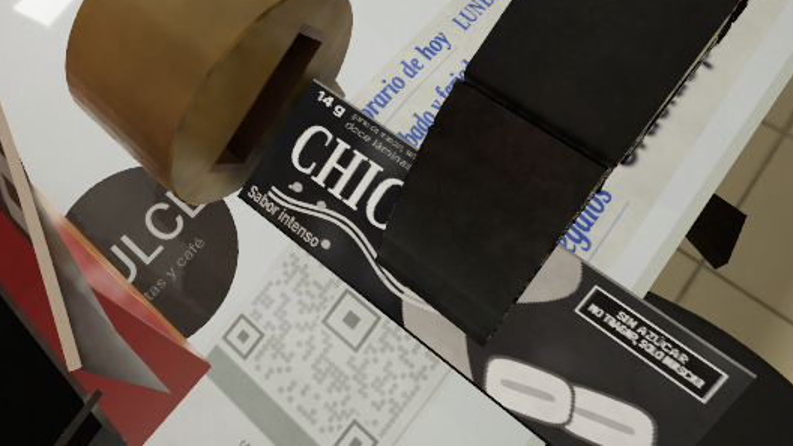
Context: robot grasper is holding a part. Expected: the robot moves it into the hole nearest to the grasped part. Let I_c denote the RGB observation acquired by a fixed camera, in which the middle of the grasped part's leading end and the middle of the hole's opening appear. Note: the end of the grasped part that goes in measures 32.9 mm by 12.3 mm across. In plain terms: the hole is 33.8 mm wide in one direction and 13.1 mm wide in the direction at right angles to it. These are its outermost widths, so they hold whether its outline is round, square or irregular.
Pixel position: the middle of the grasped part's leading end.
(282, 139)
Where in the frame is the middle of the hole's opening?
(269, 102)
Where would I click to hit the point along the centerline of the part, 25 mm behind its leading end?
(363, 200)
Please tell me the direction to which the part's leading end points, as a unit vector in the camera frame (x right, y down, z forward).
[-0.72, -0.53, 0.44]
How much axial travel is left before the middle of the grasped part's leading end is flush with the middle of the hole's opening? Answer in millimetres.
2 mm
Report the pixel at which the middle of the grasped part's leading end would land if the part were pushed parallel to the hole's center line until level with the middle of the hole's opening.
(277, 135)
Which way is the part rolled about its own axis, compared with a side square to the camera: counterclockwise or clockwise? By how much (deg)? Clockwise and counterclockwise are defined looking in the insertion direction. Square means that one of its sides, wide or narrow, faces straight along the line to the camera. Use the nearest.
Counterclockwise, 5°
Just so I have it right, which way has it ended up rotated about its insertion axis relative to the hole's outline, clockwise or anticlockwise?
Clockwise
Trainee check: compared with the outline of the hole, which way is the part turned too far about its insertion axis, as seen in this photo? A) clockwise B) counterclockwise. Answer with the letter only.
A
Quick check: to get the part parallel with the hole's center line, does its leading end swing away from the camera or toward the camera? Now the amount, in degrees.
Toward, 3°
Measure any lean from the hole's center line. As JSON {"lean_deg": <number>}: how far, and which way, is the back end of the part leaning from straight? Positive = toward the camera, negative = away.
{"lean_deg": 3}
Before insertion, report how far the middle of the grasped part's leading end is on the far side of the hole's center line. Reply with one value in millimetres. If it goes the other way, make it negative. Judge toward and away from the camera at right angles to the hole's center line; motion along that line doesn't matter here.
16
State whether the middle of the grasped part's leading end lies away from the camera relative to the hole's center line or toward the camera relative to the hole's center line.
Away
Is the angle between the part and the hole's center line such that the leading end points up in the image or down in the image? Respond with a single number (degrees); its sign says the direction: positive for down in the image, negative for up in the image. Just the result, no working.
2
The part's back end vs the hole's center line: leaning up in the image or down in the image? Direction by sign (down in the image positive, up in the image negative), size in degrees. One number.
-2
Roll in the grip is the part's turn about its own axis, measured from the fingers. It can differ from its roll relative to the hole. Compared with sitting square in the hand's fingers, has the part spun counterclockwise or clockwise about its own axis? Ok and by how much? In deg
Clockwise, 11°
